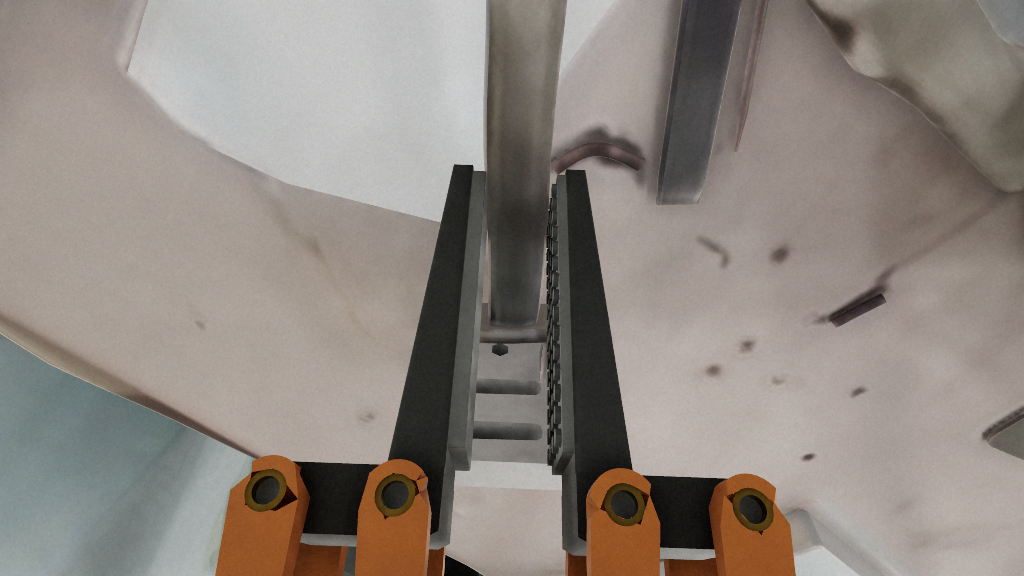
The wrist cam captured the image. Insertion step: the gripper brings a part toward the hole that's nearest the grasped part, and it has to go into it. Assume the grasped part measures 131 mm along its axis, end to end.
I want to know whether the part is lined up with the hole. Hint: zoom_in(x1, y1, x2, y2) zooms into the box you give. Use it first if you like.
zoom_in(260, 90, 650, 480)
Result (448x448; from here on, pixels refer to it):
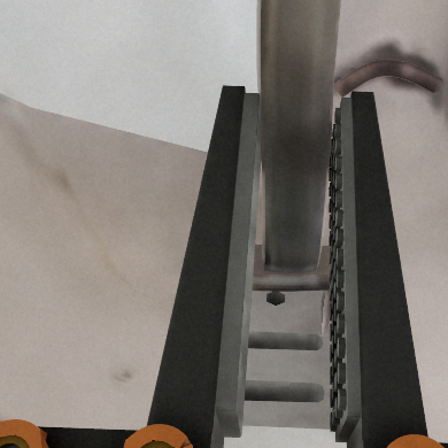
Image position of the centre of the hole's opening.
[273, 340]
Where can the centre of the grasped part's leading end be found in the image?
[283, 334]
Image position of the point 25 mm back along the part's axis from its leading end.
[285, 279]
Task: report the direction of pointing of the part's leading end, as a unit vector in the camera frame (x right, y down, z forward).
[-0.03, 0.72, 0.69]
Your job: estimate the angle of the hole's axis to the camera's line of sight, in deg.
41
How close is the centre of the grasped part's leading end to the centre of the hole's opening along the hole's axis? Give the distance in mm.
3.1 mm
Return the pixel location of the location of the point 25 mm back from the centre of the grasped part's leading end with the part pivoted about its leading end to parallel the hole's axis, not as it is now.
[287, 273]
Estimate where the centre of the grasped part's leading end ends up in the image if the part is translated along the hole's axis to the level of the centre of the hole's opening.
[283, 341]
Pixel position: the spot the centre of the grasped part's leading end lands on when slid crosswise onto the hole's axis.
[274, 334]
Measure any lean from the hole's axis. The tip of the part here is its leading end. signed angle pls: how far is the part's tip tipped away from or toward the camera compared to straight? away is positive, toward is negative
+6°
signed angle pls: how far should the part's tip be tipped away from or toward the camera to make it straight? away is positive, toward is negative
-6°
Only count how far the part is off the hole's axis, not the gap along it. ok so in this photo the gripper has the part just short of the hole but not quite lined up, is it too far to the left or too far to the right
too far to the right
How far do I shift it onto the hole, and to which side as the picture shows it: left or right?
2.9 mm to the left
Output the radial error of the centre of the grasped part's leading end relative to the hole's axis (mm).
2.9
